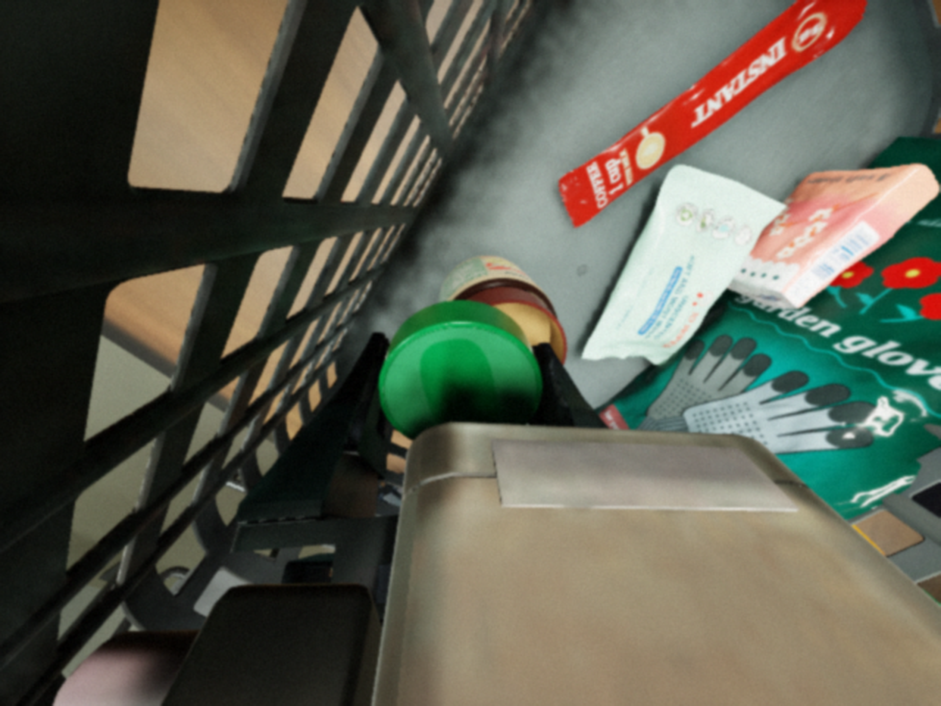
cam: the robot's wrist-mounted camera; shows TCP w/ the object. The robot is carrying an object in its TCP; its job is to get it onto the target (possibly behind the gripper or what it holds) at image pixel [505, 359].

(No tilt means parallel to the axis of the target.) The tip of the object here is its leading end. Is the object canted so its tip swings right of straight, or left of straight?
Right
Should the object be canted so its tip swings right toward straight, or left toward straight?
Left
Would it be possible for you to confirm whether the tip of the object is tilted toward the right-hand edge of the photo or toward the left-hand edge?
It is tilted toward the right-hand edge.
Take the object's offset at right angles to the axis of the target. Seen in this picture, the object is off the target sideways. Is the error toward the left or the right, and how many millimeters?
Toward the left, 22 mm
